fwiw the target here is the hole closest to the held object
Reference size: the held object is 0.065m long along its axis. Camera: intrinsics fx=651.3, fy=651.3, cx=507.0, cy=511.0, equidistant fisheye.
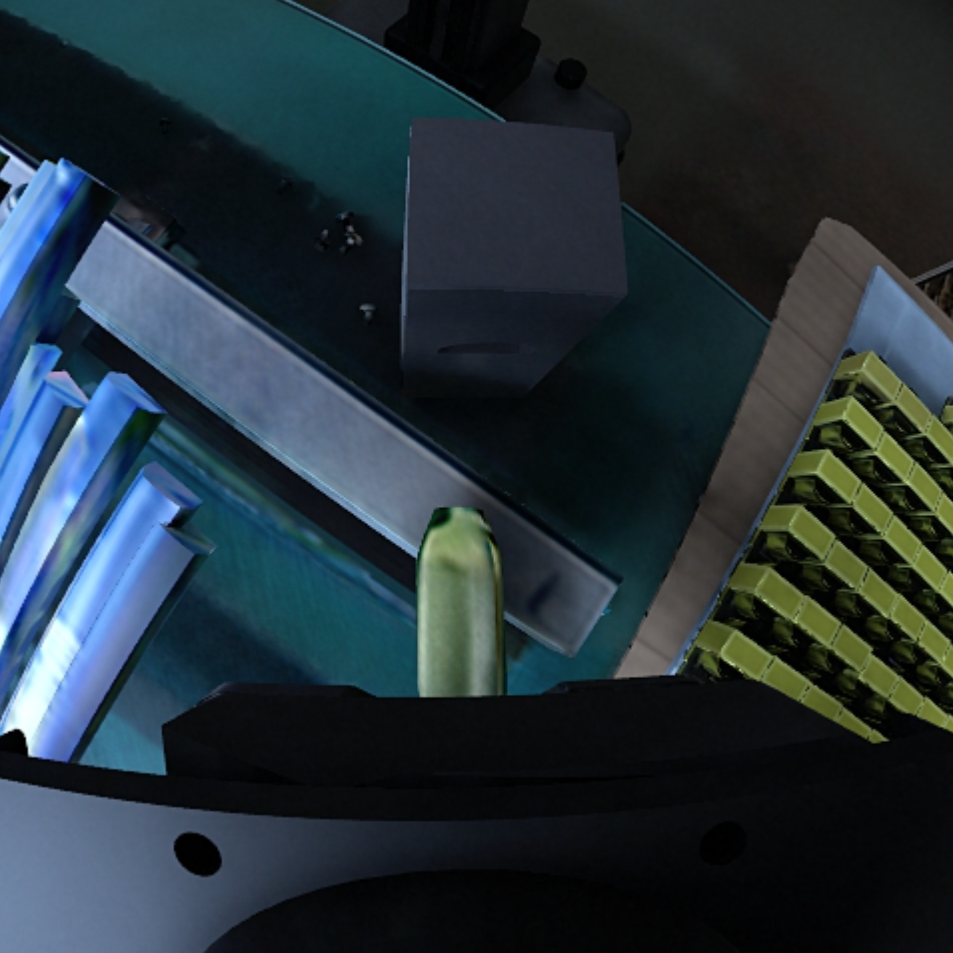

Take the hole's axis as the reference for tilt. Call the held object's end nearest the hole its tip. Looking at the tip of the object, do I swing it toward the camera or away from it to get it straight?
Toward
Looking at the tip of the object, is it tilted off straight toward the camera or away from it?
Away
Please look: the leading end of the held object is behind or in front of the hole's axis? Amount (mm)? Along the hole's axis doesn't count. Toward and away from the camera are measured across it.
In front, 5.4 mm
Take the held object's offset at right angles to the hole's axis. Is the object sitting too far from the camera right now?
No
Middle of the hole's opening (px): [488, 347]
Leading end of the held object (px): [459, 507]
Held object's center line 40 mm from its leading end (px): [461, 685]
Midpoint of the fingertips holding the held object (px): [463, 746]
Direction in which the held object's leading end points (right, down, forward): [-0.01, -0.99, 0.10]
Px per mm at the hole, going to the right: 4.2
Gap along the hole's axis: 38.1 mm
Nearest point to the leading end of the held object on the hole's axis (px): [492, 507]
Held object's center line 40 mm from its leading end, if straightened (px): [464, 682]
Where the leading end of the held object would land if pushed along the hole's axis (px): [456, 342]
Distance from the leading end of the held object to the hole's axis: 9.3 mm
